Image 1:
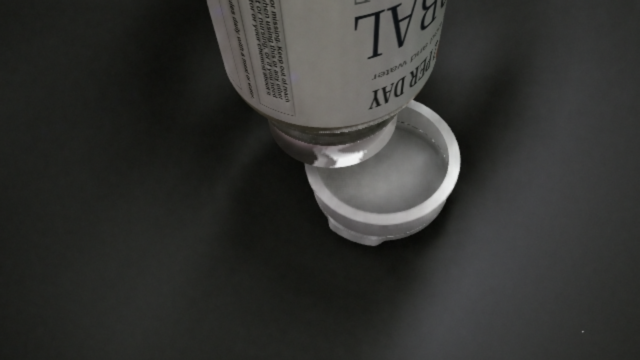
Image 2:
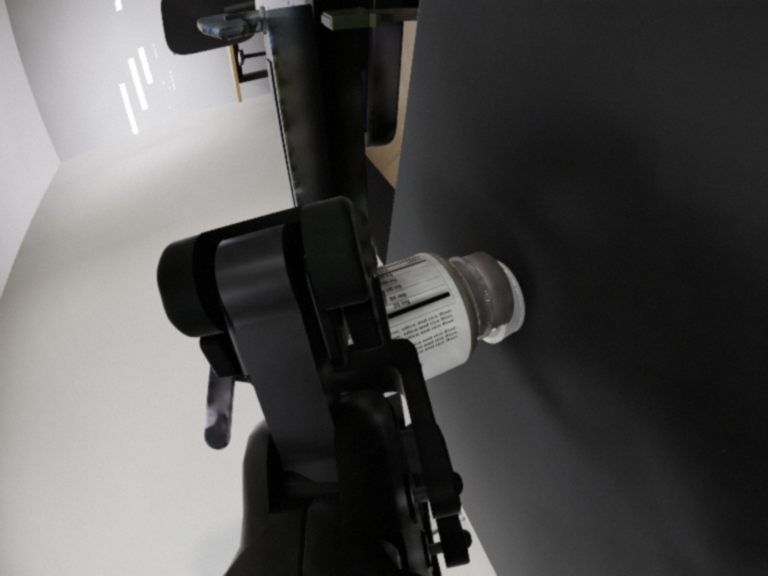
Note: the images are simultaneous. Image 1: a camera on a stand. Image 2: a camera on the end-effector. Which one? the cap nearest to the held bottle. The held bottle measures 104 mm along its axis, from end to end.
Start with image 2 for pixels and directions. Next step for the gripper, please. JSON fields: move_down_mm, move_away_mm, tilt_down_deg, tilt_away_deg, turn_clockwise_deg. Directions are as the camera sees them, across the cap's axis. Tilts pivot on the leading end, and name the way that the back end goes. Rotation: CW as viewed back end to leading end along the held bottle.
{"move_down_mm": 5.0, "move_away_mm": 17.1, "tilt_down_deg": -1, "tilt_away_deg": 0, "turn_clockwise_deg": 0}
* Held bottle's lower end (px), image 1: (332, 113)
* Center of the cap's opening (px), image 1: (381, 154)
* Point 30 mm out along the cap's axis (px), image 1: (385, 79)
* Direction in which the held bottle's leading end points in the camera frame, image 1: [0.05, 0.52, 0.85]
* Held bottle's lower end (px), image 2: (489, 289)
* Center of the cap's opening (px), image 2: (480, 304)
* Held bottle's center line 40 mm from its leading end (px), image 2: (410, 320)
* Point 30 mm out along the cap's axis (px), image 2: (426, 324)
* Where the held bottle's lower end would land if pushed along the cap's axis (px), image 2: (493, 287)
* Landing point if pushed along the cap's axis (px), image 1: (332, 119)

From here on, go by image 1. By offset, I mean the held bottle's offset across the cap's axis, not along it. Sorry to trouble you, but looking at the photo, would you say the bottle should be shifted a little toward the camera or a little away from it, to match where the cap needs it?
toward

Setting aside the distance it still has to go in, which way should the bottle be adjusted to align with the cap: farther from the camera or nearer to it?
Nearer
